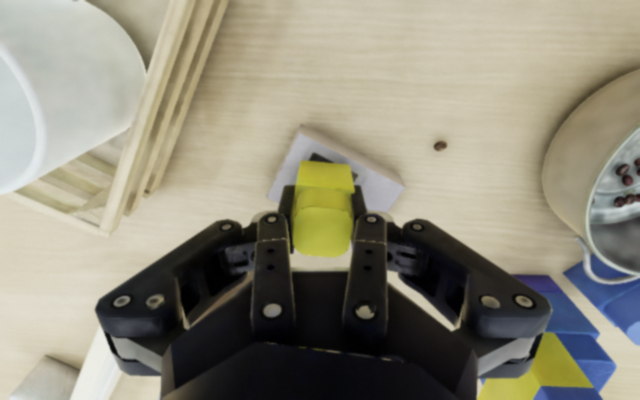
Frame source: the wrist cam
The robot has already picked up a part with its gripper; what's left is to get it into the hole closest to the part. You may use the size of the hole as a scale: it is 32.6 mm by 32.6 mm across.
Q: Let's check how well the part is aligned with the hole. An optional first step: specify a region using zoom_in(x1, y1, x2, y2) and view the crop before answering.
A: zoom_in(240, 130, 400, 290)
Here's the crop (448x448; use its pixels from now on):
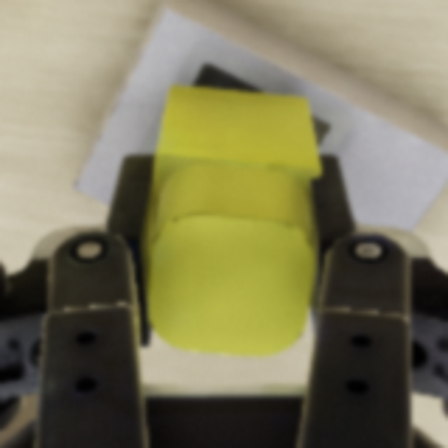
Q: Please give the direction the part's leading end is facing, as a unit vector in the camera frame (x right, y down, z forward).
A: [0.01, -0.44, 0.90]
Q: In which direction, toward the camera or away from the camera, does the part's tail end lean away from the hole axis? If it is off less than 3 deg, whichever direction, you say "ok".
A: ok
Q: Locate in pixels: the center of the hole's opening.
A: (235, 152)
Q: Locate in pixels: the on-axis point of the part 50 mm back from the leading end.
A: (230, 265)
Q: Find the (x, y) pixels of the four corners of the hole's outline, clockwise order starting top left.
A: (205, 61), (332, 125), (263, 234), (141, 177)
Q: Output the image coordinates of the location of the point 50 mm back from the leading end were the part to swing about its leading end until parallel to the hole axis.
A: (230, 272)
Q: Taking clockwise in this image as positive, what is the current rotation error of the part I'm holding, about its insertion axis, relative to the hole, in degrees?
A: -22°
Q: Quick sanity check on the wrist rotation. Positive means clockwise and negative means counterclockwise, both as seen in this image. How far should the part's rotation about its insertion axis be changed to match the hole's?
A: 22°
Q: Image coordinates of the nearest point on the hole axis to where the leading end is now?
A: (235, 154)
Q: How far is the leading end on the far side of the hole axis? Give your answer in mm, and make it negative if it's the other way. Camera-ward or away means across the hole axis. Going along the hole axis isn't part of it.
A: 0
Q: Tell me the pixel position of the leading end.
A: (232, 154)
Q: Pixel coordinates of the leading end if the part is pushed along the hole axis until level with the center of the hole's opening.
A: (232, 152)
